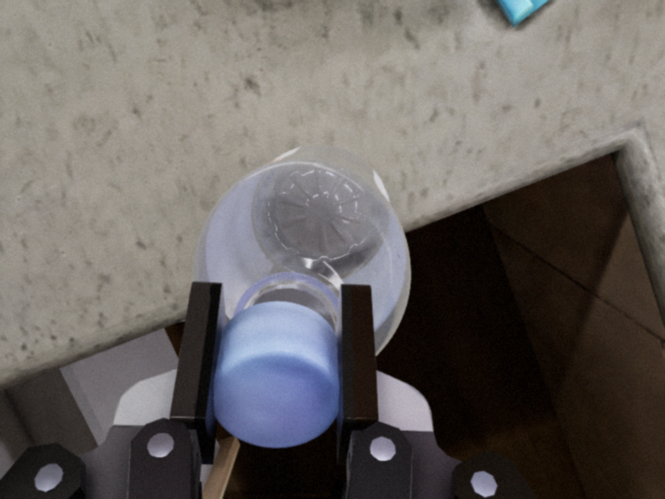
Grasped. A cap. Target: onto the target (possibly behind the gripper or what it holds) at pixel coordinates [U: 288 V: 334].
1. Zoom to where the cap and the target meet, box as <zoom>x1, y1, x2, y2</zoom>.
<zoom>180, 250, 410, 480</zoom>
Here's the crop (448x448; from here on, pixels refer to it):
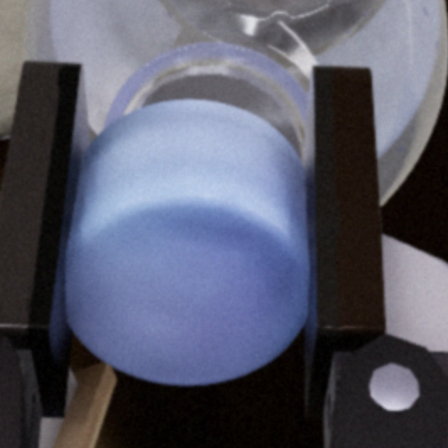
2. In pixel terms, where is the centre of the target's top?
(210, 163)
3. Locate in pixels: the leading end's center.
(192, 196)
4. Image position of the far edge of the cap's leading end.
(164, 282)
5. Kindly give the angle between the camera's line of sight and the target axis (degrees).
20
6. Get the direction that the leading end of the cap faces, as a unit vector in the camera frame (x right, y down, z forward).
[-0.03, -0.49, 0.87]
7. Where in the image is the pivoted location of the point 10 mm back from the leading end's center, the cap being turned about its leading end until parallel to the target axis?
(183, 225)
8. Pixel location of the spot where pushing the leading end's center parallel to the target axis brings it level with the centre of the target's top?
(196, 180)
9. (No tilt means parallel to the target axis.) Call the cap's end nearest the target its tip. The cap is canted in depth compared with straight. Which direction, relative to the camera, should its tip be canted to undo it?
Away from the camera
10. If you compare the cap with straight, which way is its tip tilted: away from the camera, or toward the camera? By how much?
Toward the camera, 17 degrees
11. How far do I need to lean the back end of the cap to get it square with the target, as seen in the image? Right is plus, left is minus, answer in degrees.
-7°
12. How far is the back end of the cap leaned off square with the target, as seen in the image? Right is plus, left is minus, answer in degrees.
7°
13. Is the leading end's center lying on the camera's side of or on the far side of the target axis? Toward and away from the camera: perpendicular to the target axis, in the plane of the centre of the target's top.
far side
